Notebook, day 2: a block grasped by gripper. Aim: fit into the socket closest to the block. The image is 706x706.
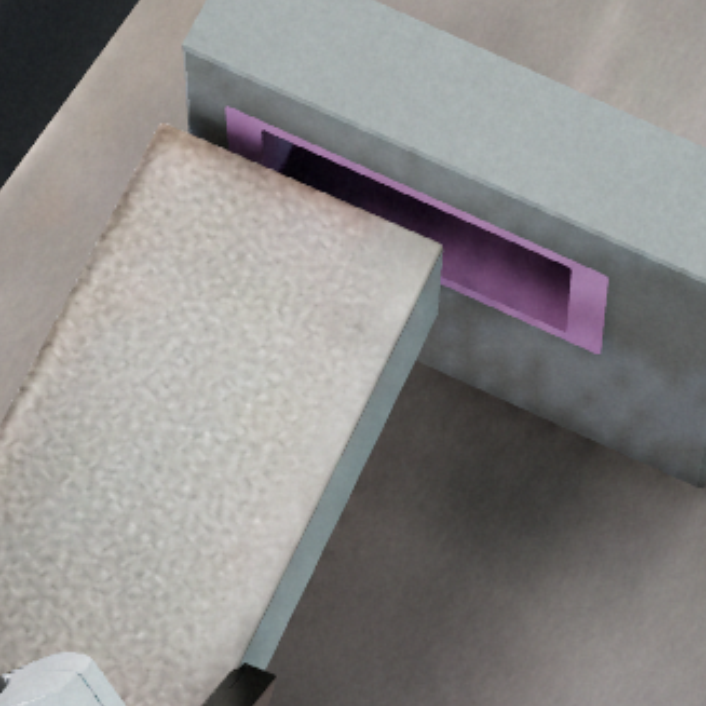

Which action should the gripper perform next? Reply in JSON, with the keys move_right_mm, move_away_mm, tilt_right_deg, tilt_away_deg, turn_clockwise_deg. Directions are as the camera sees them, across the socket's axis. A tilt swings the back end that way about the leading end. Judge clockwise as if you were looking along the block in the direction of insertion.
{"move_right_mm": 18.9, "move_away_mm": -5.5, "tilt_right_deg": 1, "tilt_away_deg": 6, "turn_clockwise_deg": 1}
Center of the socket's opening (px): (415, 232)
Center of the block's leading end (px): (301, 217)
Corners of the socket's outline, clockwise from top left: (261, 129), (572, 268), (566, 332), (264, 197)
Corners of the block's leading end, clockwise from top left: (160, 119), (446, 244), (439, 313), (160, 190)
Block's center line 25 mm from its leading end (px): (238, 331)
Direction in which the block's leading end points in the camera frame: [0.39, -0.79, 0.47]
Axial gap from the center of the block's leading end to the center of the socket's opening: 5.4 mm
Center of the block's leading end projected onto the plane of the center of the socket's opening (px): (315, 191)
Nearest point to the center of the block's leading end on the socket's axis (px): (402, 258)
